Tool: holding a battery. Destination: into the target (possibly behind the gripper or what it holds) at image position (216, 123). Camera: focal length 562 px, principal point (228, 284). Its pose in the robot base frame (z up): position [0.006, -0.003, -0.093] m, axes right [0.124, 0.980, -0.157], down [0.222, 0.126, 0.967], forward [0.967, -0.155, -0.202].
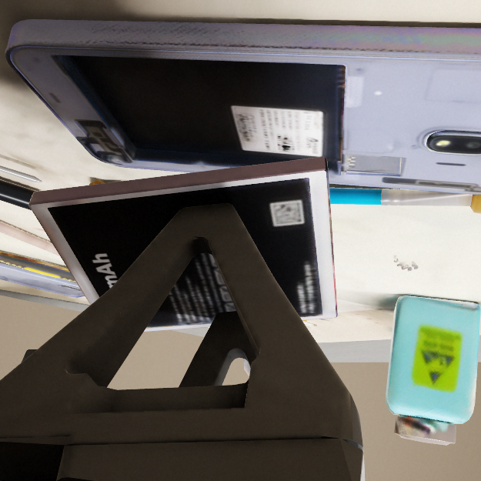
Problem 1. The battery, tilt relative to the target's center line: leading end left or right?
left
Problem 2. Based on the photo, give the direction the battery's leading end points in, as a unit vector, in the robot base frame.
[0.44, -0.15, -0.88]
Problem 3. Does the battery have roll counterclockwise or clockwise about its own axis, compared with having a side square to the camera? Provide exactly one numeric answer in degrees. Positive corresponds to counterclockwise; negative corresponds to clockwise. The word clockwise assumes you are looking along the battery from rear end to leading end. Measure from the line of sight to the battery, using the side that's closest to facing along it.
17
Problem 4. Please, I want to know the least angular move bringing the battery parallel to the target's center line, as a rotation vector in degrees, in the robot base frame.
[9, 26, 0]
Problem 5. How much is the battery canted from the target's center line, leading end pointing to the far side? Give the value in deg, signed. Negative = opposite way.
28
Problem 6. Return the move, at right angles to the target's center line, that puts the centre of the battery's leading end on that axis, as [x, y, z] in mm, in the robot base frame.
[-0.3, -1.9, 0.0]
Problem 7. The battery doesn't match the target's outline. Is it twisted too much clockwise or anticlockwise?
anticlockwise
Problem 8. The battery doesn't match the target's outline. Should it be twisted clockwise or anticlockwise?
clockwise
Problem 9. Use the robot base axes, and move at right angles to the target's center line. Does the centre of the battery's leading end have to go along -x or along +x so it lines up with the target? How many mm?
0 mm
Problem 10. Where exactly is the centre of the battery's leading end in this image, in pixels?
(199, 254)
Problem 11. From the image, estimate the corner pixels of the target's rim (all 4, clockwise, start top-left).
(52, 54), (347, 64), (341, 176), (133, 160)
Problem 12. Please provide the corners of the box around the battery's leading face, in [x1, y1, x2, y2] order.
[31, 155, 336, 323]
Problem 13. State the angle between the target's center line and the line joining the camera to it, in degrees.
63 degrees
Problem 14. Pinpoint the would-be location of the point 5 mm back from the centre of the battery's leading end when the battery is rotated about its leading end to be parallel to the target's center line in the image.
(196, 270)
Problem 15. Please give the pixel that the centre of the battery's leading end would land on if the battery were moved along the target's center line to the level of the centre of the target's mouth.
(222, 124)
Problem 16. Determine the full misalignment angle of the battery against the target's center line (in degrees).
28 degrees
